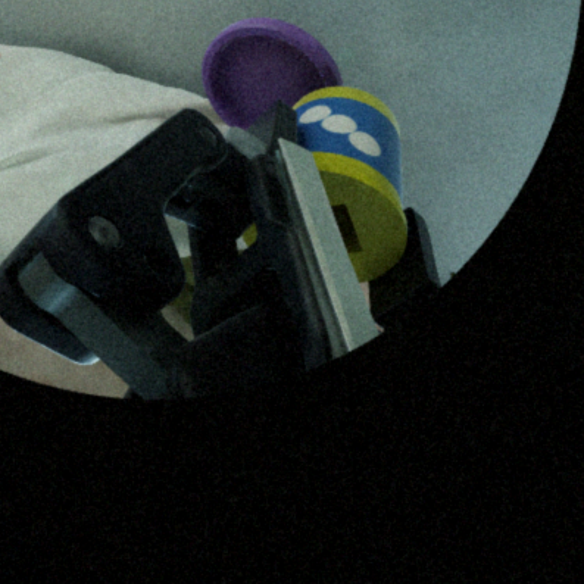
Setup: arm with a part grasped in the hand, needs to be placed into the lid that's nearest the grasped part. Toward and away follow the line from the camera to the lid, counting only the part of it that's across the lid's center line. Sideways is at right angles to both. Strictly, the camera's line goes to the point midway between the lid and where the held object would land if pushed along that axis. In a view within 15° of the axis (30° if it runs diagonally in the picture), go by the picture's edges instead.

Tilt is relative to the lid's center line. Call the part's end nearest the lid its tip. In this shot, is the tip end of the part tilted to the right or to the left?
It's tilted to the left.
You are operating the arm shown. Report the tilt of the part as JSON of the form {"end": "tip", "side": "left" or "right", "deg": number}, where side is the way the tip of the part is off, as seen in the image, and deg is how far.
{"end": "tip", "side": "left", "deg": 8}
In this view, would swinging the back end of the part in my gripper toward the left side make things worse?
No
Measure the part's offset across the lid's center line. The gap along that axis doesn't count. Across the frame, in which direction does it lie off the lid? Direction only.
right
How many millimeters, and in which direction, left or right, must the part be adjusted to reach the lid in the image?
29.2 mm, left
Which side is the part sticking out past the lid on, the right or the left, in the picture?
right
